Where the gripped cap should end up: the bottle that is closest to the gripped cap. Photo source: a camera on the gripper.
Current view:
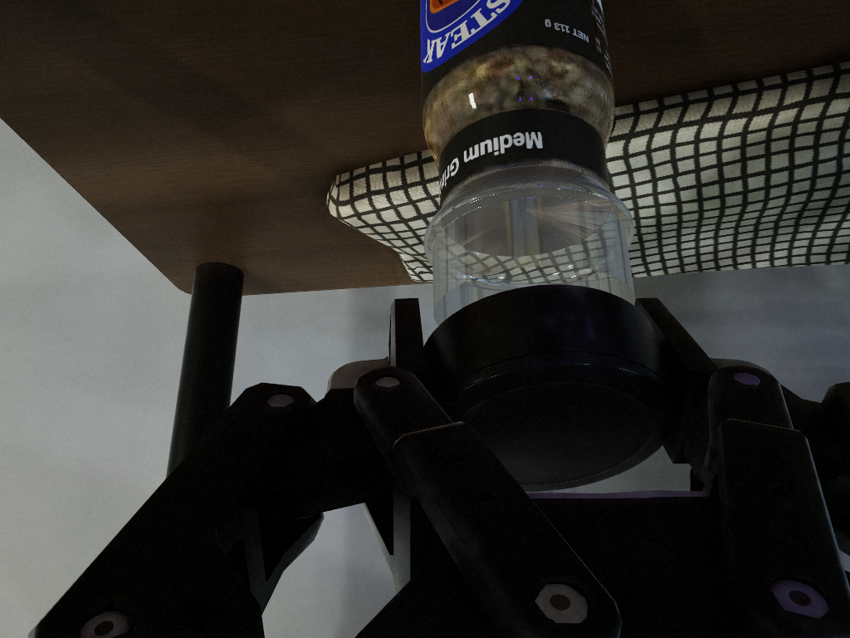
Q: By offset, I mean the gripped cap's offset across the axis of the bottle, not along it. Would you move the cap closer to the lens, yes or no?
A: No

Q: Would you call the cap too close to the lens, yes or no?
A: Yes

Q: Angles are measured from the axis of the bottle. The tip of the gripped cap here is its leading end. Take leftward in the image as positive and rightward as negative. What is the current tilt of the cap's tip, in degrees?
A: 4°

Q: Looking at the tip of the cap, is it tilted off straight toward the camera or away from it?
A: Away

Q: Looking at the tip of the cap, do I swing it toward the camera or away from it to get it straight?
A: Toward
